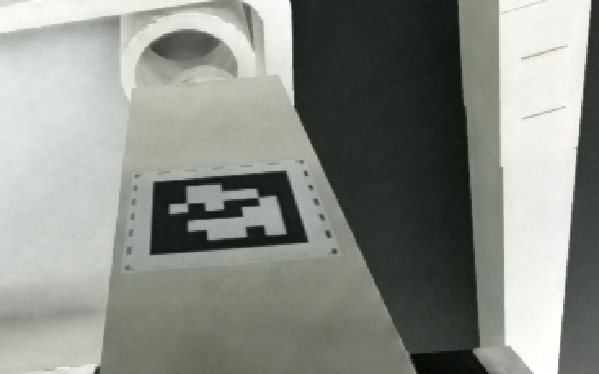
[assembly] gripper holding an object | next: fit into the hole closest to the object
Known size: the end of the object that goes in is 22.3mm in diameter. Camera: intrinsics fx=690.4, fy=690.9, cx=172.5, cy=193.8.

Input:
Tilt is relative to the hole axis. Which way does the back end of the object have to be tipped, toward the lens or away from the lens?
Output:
Away from the lens
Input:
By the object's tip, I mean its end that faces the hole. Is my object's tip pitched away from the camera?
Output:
Yes.
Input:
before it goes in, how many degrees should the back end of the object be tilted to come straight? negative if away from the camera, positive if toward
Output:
-15°
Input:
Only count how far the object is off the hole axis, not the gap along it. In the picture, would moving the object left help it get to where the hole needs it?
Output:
Yes
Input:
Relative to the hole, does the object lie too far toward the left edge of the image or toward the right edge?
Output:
It lies too far toward the right edge.
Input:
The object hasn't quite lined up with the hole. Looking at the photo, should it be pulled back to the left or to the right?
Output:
It should be pulled back to the left.
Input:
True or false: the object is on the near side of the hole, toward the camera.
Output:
False
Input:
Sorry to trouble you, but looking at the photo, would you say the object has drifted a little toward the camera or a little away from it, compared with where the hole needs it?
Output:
away
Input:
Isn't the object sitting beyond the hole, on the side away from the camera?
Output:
Yes
